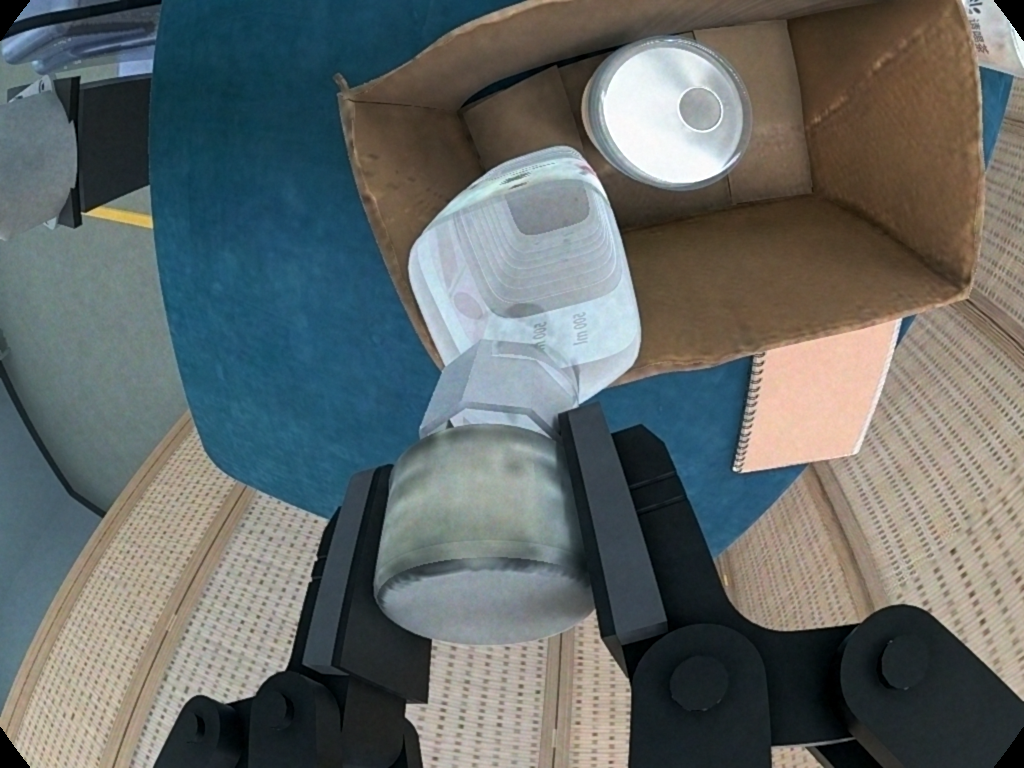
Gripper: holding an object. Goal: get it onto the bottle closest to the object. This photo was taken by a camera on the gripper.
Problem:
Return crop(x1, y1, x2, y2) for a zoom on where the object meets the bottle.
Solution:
crop(300, 330, 700, 730)
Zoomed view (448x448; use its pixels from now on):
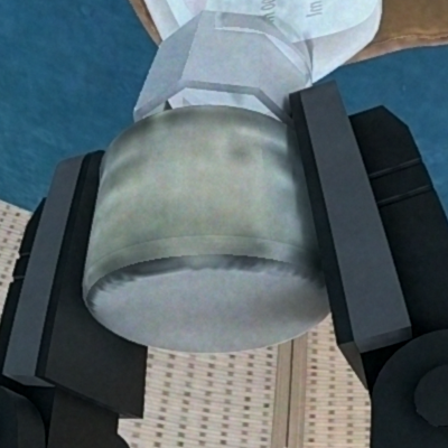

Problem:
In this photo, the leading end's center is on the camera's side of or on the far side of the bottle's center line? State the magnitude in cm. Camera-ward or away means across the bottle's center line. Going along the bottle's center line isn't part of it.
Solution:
far side, 0.44 cm

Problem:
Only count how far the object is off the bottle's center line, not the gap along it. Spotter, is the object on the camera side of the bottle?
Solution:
No

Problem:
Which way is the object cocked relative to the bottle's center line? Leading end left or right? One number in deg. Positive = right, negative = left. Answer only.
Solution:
-8.3

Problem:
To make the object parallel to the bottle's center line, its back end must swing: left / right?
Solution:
left
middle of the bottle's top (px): (217, 147)
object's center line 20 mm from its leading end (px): (211, 309)
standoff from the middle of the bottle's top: 0.37 cm
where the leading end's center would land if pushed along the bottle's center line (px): (212, 166)
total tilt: 8.4°
